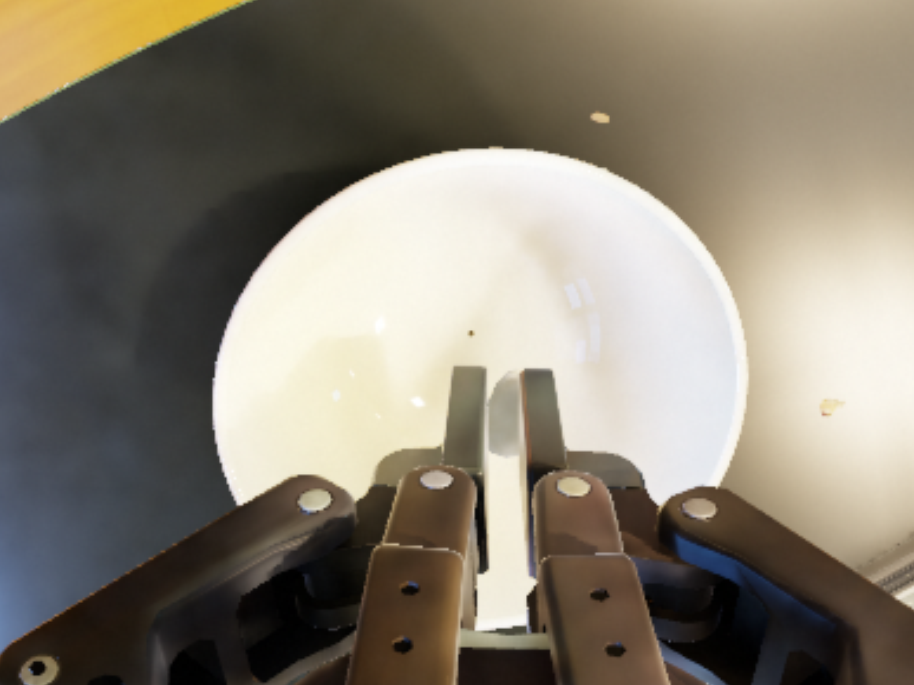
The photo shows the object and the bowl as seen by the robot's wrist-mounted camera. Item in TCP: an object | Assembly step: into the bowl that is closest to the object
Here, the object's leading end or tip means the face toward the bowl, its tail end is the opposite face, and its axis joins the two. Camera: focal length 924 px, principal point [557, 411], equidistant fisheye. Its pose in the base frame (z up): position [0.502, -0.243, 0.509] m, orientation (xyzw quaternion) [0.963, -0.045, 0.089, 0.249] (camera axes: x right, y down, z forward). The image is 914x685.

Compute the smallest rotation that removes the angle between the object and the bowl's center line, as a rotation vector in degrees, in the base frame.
[-4, 4, 0]

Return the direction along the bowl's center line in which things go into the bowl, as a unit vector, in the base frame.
[0.00, 0.00, -1.00]
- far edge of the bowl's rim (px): [547, 611]
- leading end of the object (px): [511, 410]

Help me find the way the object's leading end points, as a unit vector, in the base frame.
[0.07, 0.07, -1.00]
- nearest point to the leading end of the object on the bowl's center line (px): [494, 443]

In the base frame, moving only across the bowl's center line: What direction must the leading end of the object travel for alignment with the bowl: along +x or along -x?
-x
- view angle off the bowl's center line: 30°
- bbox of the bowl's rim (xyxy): [225, 166, 737, 624]
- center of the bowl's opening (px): [489, 424]
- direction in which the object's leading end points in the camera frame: [-0.13, -0.54, 0.83]

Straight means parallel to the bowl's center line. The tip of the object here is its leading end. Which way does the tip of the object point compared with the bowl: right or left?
Right

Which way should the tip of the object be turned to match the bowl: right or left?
Left

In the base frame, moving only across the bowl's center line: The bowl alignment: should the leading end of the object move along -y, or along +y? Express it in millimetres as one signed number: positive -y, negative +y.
+7.1
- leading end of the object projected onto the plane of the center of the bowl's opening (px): [505, 391]

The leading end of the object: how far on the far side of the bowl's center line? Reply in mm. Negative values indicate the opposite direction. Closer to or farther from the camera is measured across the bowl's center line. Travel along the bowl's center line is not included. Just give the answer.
-6.3
